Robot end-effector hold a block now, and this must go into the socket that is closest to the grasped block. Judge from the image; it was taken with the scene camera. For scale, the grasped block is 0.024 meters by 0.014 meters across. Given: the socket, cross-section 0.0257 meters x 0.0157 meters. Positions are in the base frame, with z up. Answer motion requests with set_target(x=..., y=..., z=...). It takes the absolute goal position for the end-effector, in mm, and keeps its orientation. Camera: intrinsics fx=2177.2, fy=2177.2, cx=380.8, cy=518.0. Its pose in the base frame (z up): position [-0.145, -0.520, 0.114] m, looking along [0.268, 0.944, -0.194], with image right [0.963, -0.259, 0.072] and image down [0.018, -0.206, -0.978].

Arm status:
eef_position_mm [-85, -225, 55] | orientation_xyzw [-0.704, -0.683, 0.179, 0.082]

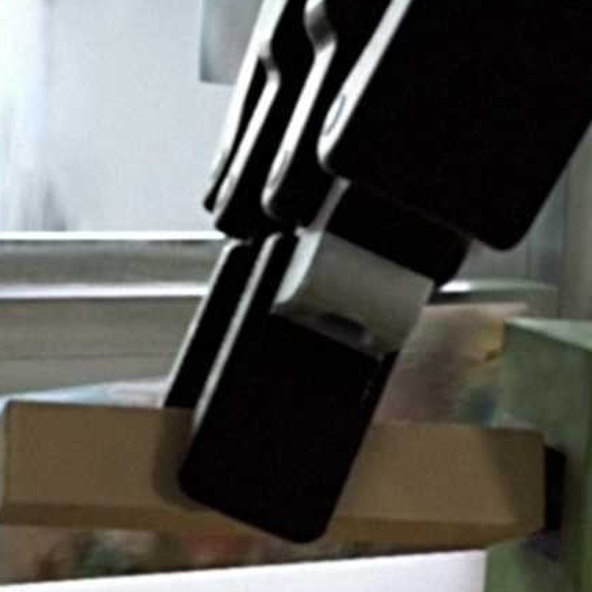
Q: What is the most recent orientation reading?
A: [-0.704, -0.683, 0.179, 0.082]

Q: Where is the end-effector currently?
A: [-85, -225, 55]
